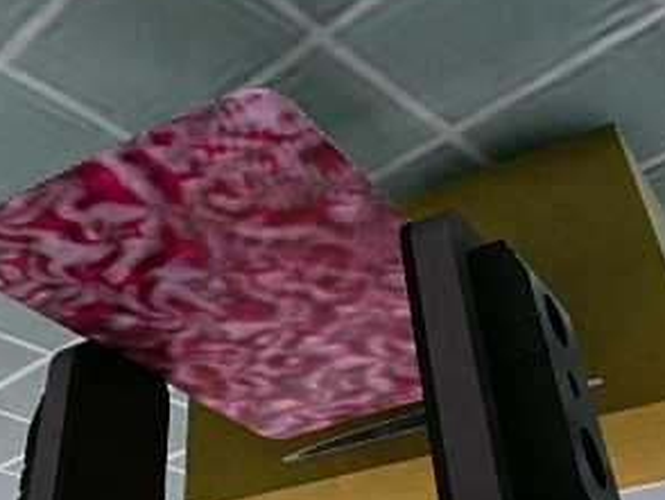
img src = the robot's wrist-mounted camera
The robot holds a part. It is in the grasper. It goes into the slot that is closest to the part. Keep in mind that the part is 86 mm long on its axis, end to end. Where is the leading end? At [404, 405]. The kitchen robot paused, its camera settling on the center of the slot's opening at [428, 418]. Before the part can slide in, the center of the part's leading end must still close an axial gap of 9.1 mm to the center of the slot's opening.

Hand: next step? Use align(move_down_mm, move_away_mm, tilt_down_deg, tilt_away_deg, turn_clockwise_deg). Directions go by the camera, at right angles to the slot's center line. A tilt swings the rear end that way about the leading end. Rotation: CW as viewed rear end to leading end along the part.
align(-0.7, 0.1, 0, 0, 0)
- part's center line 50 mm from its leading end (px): [246, 292]
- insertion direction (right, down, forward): [0.57, 0.54, 0.61]
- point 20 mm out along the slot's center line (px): [377, 380]
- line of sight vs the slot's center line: 30.9 degrees
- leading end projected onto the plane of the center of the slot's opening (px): [426, 421]
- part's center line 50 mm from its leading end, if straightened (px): [248, 290]
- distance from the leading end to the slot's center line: 1 mm
